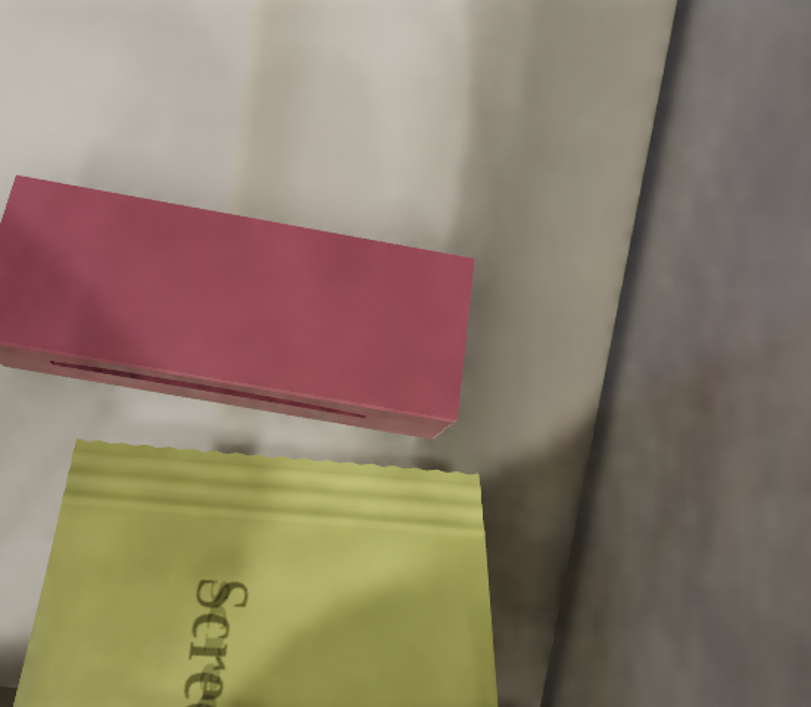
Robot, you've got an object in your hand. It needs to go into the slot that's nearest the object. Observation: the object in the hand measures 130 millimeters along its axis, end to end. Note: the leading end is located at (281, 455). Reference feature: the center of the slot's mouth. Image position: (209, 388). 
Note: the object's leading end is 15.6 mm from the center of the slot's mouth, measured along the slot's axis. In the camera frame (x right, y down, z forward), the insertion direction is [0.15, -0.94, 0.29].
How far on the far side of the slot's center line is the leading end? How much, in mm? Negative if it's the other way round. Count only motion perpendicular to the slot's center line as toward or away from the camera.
-35.9
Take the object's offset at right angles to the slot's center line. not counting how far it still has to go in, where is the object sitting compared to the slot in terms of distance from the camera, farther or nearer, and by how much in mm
nearer, 35.9 mm
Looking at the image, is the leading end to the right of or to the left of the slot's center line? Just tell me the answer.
right
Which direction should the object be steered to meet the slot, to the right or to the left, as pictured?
It should be steered to the left.
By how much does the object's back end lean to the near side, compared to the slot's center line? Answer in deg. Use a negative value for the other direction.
+12
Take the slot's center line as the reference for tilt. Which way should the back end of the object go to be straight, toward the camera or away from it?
Away from the camera, by 12°.
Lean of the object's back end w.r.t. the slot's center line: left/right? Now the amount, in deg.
4° right
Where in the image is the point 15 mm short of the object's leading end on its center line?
(271, 561)
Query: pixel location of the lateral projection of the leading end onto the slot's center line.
(192, 468)
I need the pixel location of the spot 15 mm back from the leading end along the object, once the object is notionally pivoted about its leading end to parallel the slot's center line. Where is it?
(262, 562)
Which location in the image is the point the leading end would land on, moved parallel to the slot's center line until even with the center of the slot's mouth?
(299, 352)
